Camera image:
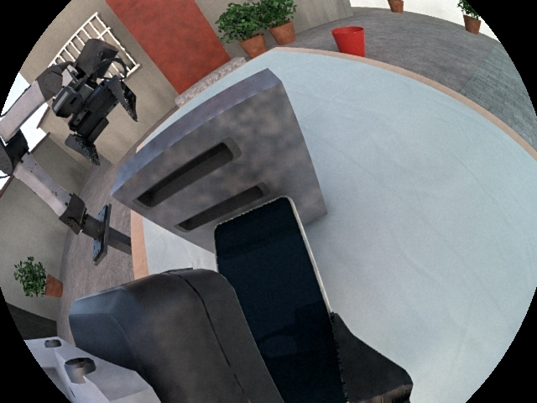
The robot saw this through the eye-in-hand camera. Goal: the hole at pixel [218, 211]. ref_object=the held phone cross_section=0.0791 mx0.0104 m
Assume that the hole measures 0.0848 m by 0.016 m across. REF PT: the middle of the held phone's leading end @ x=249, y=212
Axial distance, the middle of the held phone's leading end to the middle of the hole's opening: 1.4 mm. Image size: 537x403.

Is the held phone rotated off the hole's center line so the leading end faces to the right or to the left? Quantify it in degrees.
0 degrees
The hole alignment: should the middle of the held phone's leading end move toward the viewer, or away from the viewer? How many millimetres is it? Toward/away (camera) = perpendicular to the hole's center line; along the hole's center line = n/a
Toward, 7.4 mm
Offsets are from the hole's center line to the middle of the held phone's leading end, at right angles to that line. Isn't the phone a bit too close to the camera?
No
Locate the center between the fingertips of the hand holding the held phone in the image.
x=279, y=333
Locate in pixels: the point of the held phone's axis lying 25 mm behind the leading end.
x=255, y=236
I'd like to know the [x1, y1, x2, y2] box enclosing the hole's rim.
[178, 186, 263, 230]
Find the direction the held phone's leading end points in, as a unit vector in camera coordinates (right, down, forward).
[-0.22, -0.78, 0.59]
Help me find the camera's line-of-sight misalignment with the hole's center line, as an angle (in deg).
54 degrees
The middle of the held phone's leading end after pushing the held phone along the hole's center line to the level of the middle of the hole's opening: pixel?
x=249, y=210
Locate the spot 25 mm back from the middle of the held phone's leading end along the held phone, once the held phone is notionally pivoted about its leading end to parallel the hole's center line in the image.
x=255, y=236
